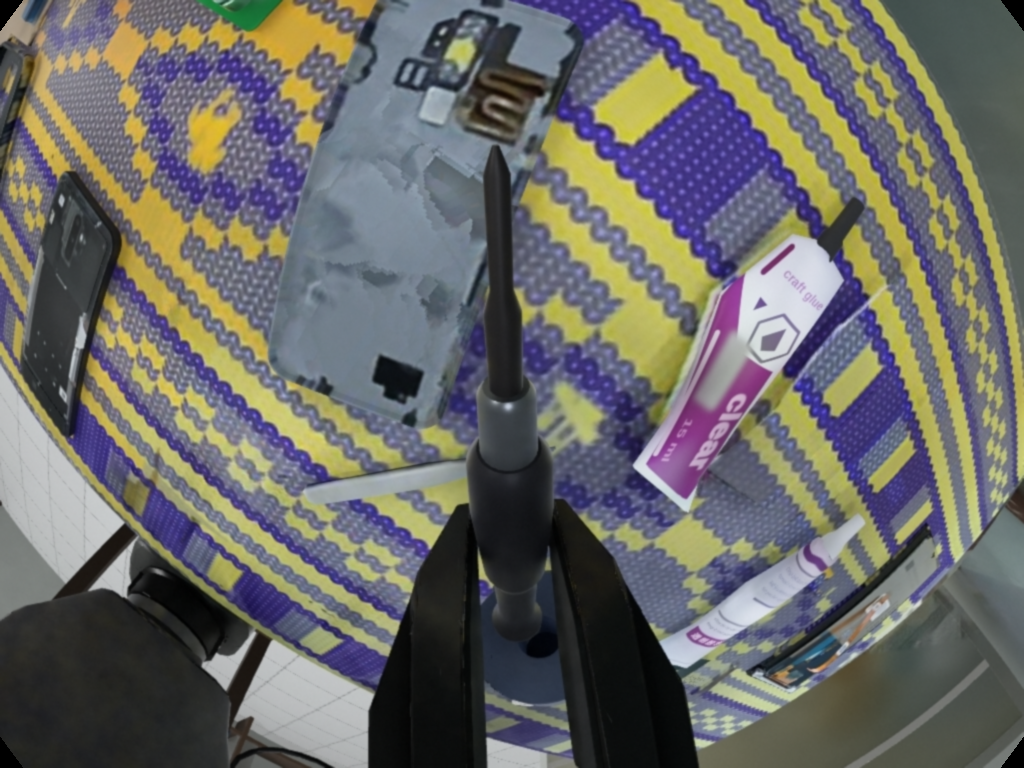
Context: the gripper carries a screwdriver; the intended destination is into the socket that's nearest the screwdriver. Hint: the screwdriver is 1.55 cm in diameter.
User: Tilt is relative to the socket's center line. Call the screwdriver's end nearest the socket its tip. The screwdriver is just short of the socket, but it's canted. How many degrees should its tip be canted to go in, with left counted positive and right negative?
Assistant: -6°
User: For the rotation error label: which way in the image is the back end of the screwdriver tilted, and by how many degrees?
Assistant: Right, 6°
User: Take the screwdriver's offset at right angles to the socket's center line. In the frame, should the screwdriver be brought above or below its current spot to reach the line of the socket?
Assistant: Below
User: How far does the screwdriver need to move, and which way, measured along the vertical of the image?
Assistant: 2 mm toward the bottom
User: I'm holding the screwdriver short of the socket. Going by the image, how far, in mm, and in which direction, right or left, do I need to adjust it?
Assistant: 5 mm, right
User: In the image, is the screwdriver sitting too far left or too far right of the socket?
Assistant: Left
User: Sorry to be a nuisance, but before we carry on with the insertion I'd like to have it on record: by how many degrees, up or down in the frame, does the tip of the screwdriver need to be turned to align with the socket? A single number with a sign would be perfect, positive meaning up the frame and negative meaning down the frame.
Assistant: +2°
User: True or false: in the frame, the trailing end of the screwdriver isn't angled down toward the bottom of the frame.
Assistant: True
